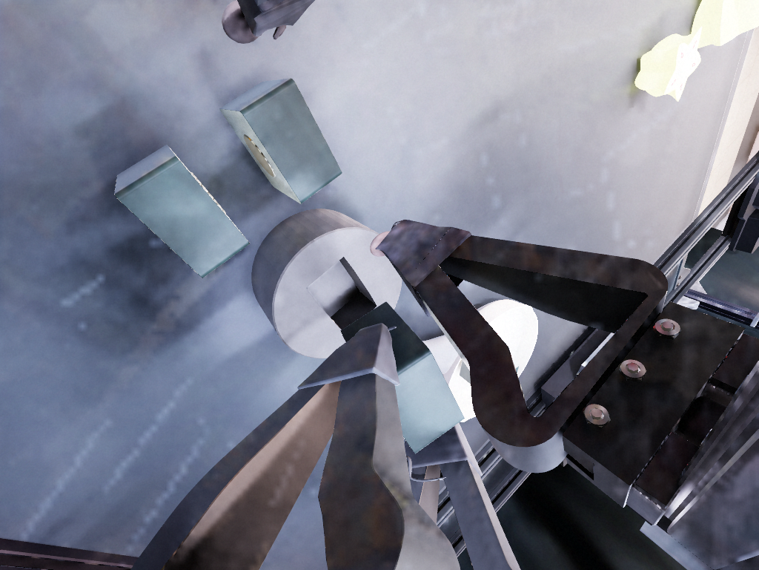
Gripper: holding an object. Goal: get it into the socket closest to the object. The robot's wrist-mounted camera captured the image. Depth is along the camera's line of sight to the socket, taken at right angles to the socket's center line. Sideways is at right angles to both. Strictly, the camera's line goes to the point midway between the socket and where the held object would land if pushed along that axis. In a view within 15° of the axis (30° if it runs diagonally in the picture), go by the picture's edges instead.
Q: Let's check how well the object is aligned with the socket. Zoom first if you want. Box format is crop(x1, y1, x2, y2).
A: crop(280, 160, 540, 420)
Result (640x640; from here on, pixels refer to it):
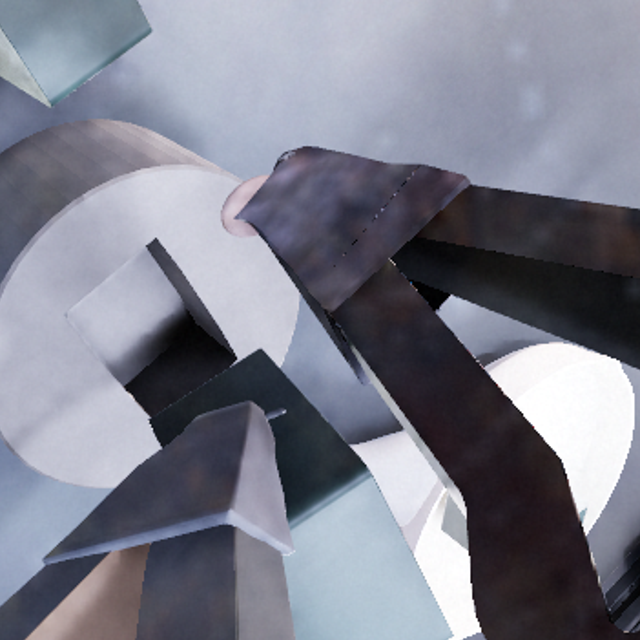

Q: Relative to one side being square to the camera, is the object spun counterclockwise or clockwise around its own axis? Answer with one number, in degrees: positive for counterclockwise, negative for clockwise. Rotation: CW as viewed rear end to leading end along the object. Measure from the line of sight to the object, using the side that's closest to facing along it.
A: -2

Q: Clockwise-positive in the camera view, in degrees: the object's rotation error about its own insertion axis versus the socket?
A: 5°

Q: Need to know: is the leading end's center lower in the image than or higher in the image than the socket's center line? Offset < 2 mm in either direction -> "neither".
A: lower

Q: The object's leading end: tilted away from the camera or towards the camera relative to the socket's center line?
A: away

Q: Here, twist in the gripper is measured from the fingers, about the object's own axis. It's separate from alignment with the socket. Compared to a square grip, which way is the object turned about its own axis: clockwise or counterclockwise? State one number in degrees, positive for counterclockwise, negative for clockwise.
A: -7

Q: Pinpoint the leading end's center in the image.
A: (250, 458)

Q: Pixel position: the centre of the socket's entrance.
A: (158, 338)

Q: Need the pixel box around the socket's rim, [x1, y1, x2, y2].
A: [61, 235, 239, 429]

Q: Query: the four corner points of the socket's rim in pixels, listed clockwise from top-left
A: (61, 316), (158, 235), (239, 357), (159, 429)

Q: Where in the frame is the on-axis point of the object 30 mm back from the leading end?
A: (328, 573)

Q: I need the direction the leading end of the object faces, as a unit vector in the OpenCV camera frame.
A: [-0.35, -0.36, 0.86]

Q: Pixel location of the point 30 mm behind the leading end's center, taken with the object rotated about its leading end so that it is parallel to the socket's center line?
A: (367, 574)

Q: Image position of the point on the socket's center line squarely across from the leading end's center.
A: (263, 436)

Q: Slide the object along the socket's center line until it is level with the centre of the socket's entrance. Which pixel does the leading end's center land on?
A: (148, 357)
